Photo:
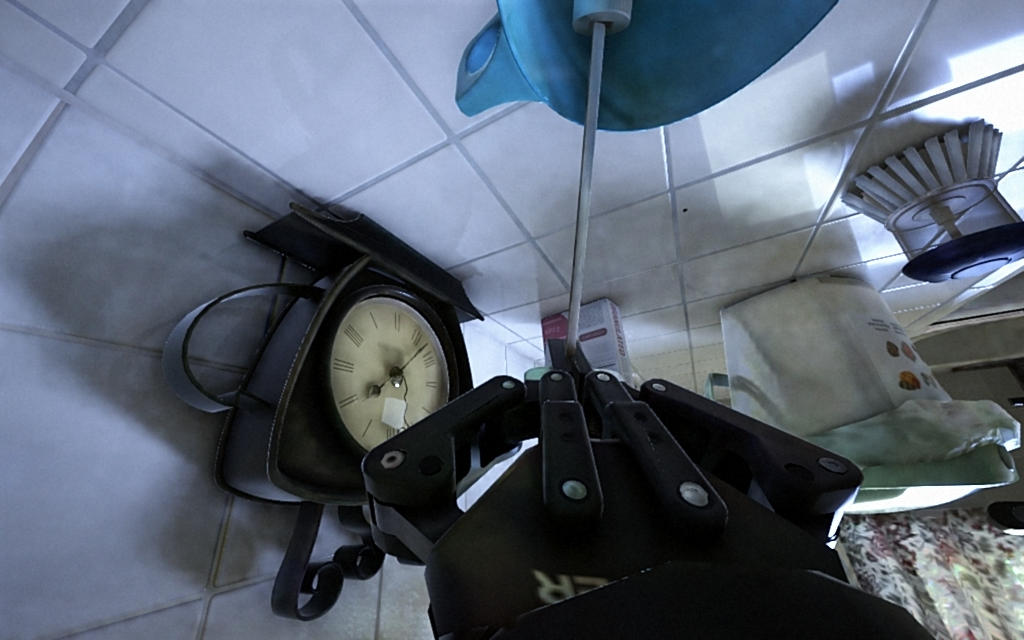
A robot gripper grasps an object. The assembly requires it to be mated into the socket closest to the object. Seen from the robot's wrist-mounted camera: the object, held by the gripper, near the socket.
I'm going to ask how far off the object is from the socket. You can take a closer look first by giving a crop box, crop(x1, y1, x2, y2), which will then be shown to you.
crop(550, 0, 720, 170)
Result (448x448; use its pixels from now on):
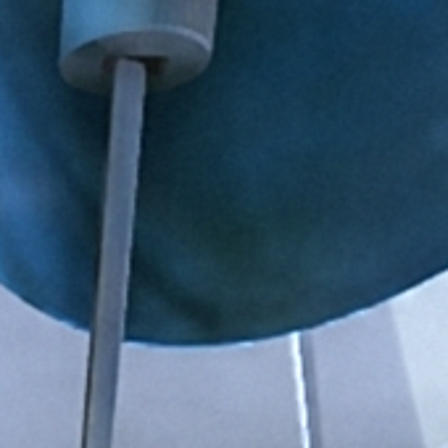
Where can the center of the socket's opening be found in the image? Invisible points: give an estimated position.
(133, 65)
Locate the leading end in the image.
(128, 62)
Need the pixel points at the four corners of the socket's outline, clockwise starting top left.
(105, 55), (171, 56), (160, 75), (97, 73)
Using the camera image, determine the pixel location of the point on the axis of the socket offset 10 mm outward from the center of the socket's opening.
(125, 159)
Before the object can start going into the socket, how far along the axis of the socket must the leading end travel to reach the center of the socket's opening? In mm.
1.2 mm
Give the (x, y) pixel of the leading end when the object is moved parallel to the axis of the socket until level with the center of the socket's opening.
(129, 51)
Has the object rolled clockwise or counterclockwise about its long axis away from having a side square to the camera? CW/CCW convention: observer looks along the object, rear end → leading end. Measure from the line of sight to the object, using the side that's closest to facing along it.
Clockwise
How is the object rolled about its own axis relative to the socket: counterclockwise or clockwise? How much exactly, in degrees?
Can't tell exactly from this view: somewhere between 26.0 deg clockwise and 6.0 deg counterclockwise. A closer look or another angle would help.
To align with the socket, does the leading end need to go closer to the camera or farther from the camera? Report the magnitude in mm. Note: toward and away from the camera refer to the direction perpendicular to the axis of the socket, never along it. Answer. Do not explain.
4.1 mm farther
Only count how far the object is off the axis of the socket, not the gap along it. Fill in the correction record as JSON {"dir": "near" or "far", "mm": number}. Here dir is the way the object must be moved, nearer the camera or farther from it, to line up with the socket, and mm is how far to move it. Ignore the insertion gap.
{"dir": "far", "mm": 4.1}
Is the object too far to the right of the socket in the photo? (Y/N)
N
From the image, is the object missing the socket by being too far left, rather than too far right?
Yes
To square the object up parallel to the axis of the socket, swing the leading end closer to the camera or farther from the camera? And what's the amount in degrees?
1.3 deg closer
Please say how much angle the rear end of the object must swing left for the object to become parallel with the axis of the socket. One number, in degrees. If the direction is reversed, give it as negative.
-0.3
